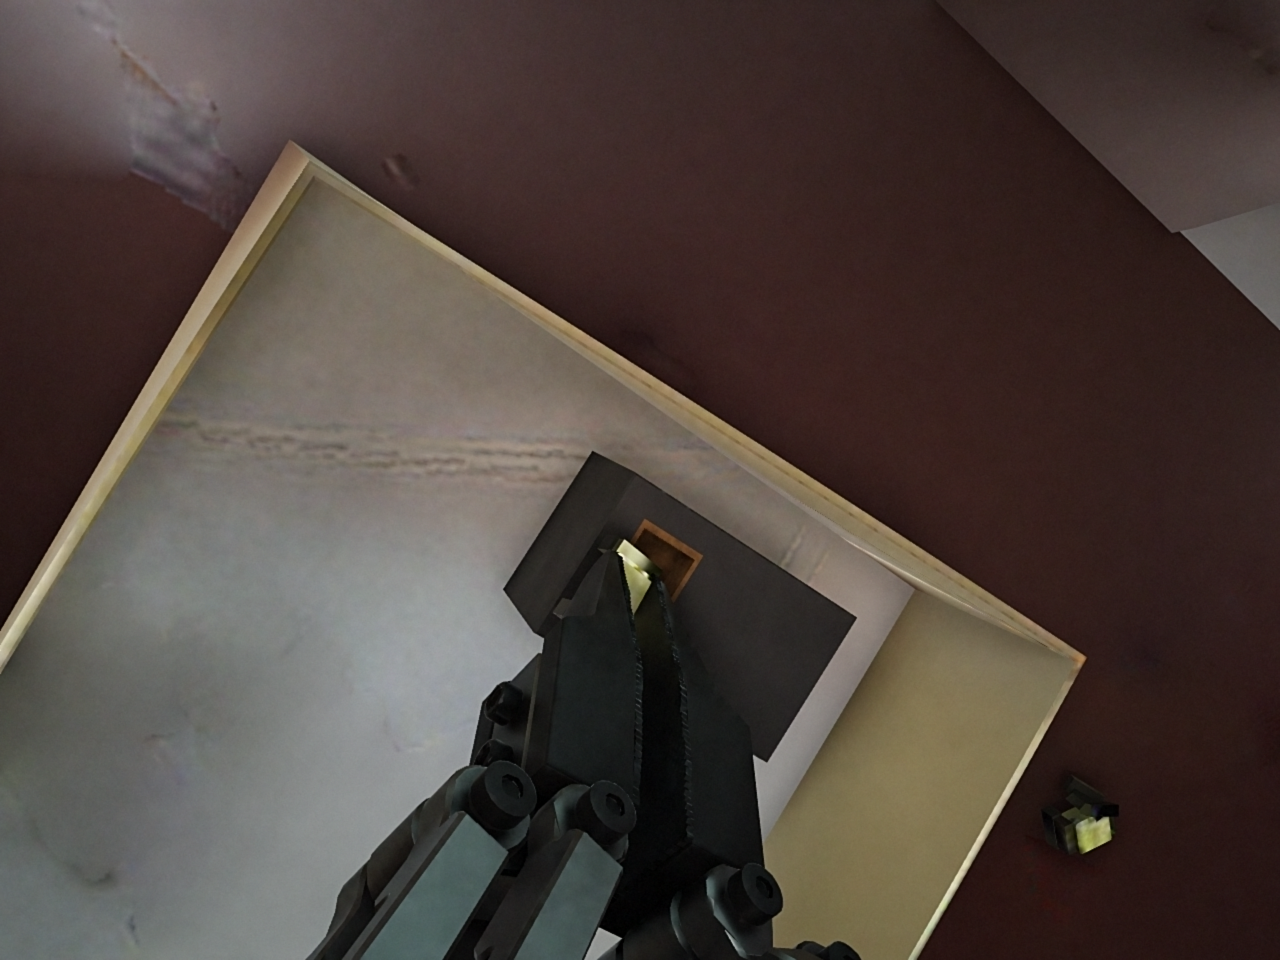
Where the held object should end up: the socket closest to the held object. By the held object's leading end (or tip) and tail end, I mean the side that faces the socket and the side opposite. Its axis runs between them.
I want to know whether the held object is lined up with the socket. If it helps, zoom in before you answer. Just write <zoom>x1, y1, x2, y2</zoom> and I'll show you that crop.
<zoom>440, 460, 750, 770</zoom>
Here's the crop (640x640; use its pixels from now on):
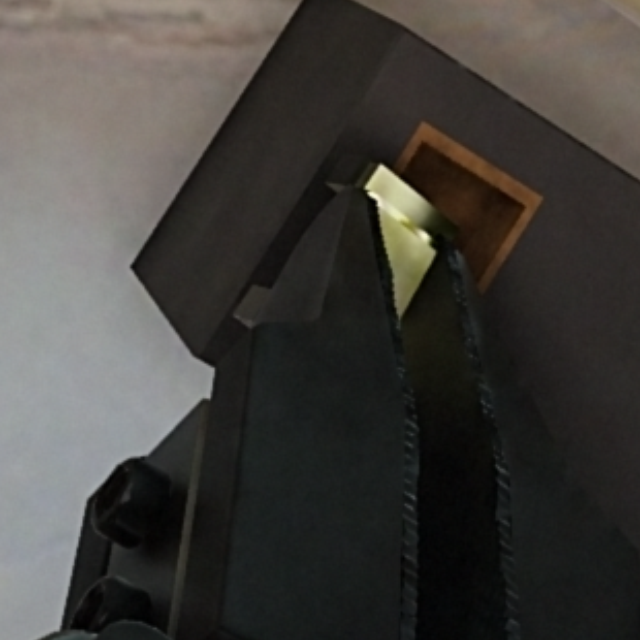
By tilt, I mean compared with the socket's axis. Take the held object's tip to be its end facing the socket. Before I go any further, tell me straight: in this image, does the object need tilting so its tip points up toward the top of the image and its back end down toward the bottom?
Yes
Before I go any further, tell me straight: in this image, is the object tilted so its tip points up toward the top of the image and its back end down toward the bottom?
No
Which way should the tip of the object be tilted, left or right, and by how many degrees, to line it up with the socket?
Right, 7 degrees
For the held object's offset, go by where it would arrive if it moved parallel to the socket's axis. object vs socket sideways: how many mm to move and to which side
8.9 mm, right
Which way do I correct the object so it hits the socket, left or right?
right
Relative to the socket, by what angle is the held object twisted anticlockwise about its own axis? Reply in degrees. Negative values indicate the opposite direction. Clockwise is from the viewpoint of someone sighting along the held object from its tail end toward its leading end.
-7
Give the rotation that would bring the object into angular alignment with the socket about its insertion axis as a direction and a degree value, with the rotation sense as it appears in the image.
anticlockwise 7 deg
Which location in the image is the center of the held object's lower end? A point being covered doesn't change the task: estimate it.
(326, 266)
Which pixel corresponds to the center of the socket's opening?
(420, 260)
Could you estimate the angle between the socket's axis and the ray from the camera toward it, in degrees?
24°
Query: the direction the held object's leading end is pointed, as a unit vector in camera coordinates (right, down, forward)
[-0.42, 0.00, 0.91]
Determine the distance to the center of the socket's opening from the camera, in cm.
18.2 cm
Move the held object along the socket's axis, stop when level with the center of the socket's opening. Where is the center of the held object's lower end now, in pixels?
(321, 261)
